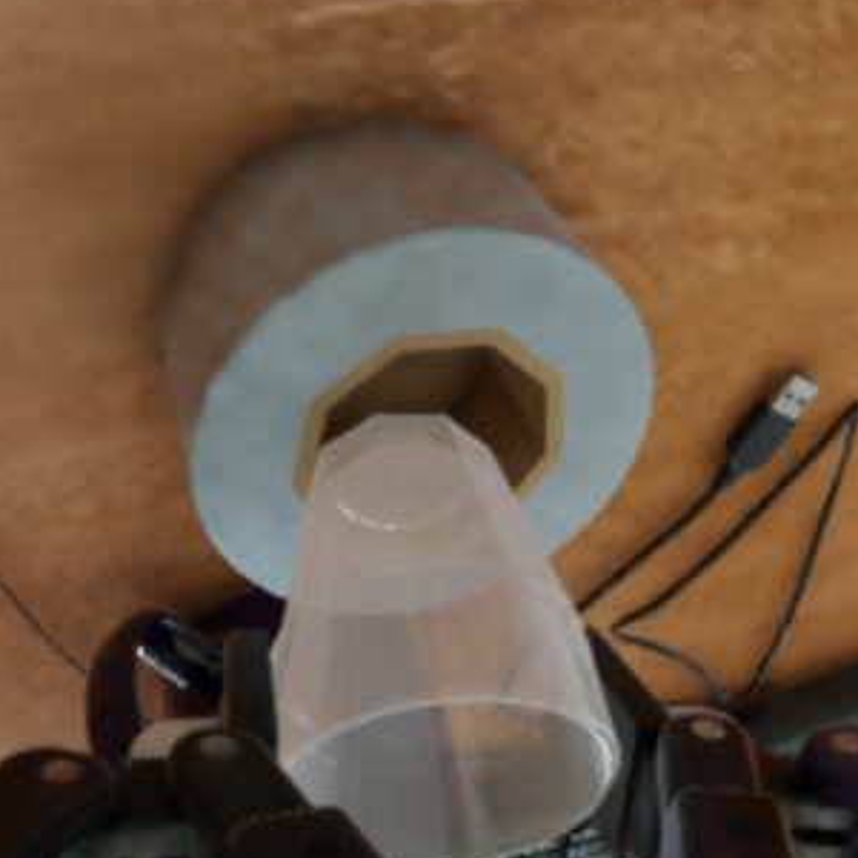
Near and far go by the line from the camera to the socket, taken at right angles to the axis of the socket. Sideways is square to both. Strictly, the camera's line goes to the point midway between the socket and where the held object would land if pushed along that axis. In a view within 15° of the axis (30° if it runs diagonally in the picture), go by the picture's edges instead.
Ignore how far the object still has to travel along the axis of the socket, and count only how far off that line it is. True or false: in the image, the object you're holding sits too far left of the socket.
True
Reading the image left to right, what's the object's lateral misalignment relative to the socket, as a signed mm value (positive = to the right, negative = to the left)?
-7.9 mm
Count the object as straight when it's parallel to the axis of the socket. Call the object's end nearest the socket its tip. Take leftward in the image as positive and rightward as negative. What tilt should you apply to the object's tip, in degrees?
9°
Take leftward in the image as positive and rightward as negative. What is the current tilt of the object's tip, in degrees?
-9°
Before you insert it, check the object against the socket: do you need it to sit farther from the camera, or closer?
Farther
